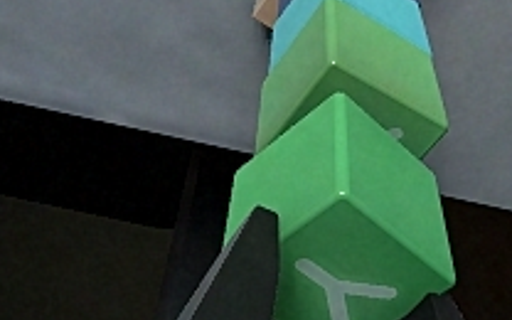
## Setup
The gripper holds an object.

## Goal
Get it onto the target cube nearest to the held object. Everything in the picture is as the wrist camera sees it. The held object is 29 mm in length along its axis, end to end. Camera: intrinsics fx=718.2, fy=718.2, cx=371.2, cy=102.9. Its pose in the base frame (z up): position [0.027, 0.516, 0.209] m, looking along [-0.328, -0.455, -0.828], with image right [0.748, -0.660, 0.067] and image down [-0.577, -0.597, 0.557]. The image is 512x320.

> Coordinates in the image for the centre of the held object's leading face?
[335, 174]

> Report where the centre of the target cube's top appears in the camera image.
[351, 145]

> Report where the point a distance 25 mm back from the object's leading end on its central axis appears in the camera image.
[338, 266]

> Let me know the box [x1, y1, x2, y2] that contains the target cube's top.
[250, 57, 454, 220]

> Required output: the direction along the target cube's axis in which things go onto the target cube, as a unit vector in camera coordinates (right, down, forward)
[-0.07, -0.56, 0.83]

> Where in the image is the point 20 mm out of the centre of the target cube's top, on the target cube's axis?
[356, 214]

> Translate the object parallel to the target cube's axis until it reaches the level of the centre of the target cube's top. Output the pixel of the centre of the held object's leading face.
[335, 164]

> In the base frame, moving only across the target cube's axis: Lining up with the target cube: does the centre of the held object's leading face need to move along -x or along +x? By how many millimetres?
+x, 5.5 mm

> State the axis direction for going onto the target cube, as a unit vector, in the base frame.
[0.00, 0.00, -1.00]

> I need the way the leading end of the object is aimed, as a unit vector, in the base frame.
[0.00, -0.01, -1.00]

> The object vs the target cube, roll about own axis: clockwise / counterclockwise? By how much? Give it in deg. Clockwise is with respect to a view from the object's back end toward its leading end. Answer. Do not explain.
clockwise, 13°

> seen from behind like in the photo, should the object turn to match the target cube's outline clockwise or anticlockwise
anticlockwise

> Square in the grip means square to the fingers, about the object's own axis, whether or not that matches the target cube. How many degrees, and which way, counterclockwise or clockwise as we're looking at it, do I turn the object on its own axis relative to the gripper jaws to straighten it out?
15 degrees counterclockwise

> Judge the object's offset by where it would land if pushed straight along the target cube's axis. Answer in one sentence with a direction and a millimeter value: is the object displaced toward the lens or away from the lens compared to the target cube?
It is displaced 4.5 mm away from the lens.
